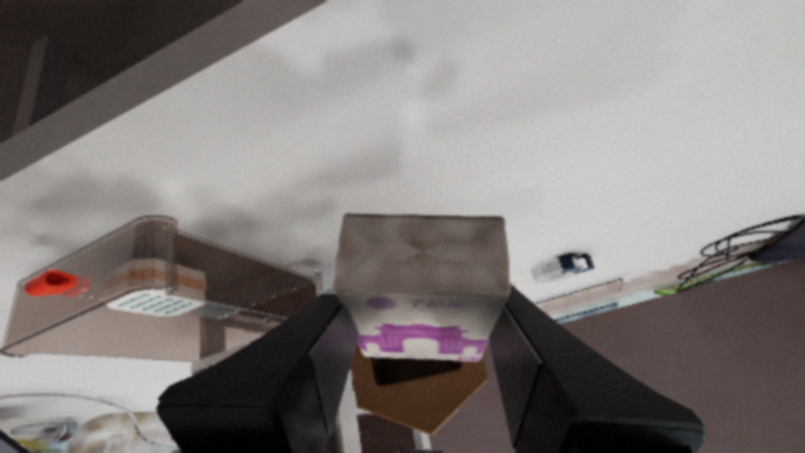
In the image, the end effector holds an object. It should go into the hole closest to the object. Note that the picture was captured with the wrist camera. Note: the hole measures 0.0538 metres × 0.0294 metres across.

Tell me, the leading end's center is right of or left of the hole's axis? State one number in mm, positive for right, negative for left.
7.5

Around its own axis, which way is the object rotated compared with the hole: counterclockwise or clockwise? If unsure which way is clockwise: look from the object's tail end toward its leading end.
Clockwise

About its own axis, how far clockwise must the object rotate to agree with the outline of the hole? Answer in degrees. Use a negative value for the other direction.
-14

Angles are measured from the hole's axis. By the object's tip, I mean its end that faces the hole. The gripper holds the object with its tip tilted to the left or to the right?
The tip is tilted to the left.

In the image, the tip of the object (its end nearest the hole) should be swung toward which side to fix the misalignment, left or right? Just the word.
right

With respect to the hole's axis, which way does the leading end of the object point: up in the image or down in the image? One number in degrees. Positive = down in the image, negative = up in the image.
6

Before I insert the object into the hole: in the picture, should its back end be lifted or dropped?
Dropped

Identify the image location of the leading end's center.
[421, 330]

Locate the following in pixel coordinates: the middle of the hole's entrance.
[414, 353]

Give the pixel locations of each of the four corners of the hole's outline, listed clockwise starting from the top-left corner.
[368, 339], [452, 321], [463, 369], [375, 388]

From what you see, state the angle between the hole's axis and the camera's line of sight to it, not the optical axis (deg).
9°

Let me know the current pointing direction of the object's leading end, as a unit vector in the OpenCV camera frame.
[0.04, 0.51, 0.86]

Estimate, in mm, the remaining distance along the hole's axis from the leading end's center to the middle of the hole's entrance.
Hard to tell when looking along the axis: roughly 72 to 101 mm. A look from the side would help.

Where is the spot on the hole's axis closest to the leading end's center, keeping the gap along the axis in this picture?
[405, 327]

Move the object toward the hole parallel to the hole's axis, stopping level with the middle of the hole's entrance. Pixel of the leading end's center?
[427, 355]
